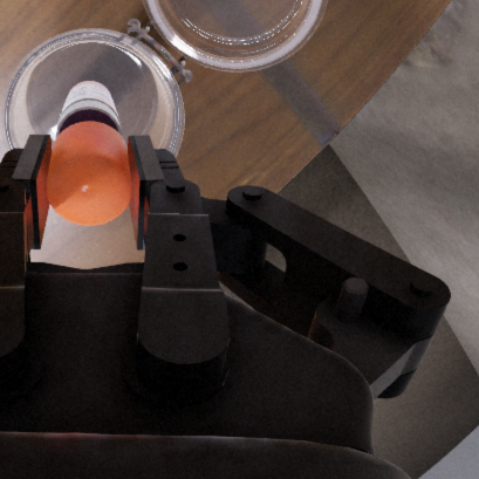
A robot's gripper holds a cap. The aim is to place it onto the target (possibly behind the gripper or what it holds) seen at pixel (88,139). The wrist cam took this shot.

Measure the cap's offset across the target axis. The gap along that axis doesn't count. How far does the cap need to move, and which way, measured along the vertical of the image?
3.9 mm toward the top
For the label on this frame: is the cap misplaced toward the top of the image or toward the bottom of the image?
Bottom
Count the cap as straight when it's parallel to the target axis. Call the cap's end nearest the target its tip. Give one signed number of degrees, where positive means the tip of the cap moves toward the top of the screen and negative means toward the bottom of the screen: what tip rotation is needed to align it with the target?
-13
